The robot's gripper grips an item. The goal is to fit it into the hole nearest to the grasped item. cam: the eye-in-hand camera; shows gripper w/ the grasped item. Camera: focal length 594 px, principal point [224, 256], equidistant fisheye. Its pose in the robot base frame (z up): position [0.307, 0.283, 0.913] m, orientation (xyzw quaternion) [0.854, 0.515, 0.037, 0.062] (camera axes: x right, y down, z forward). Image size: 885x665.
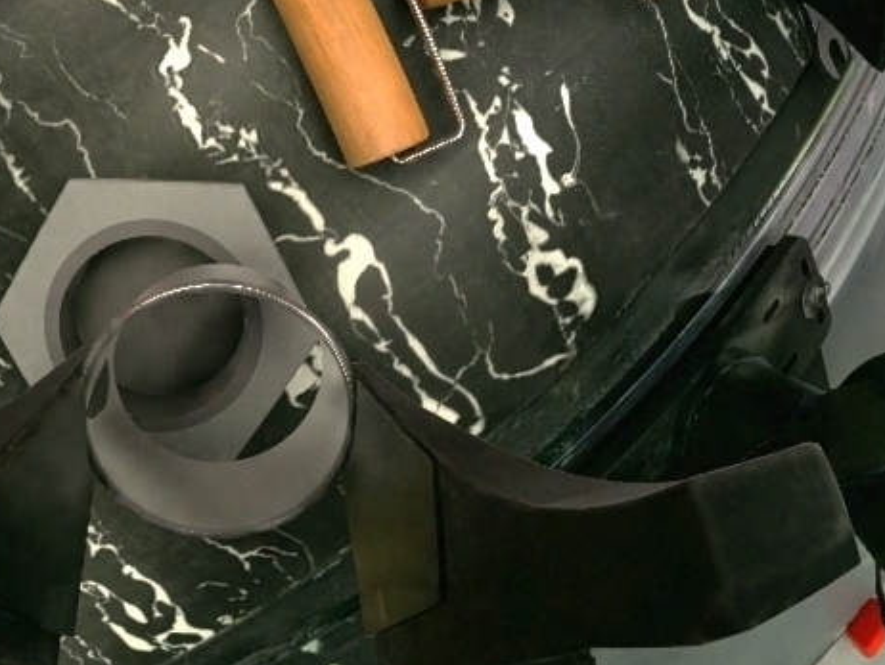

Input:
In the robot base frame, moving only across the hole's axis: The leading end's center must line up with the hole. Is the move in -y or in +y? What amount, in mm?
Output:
17.0 mm -y
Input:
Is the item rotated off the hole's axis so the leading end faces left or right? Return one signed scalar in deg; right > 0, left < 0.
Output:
0
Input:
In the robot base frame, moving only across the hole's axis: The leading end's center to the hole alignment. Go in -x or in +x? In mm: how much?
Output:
12.6 mm -x
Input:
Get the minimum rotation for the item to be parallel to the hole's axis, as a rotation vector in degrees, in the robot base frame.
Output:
[0, 0, 0]
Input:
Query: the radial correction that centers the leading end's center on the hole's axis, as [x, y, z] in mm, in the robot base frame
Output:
[-12.6, -17.0, 0.0]
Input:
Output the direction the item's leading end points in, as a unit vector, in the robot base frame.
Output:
[0.00, -0.01, -1.00]
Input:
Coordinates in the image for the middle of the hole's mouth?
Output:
[151, 331]
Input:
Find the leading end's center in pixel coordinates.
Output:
[217, 369]
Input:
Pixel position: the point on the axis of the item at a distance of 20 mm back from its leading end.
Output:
[217, 396]
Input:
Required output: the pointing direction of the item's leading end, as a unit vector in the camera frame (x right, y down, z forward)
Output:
[-0.01, -0.14, 0.99]
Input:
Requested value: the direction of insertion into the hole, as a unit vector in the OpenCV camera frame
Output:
[0.00, -0.14, 0.99]
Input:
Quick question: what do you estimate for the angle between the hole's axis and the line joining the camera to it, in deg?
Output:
17
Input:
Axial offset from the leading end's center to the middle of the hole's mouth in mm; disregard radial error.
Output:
26.5 mm
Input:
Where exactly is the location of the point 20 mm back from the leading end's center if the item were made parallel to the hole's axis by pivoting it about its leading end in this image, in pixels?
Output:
[216, 397]
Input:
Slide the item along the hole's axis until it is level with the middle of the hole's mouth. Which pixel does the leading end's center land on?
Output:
[218, 341]
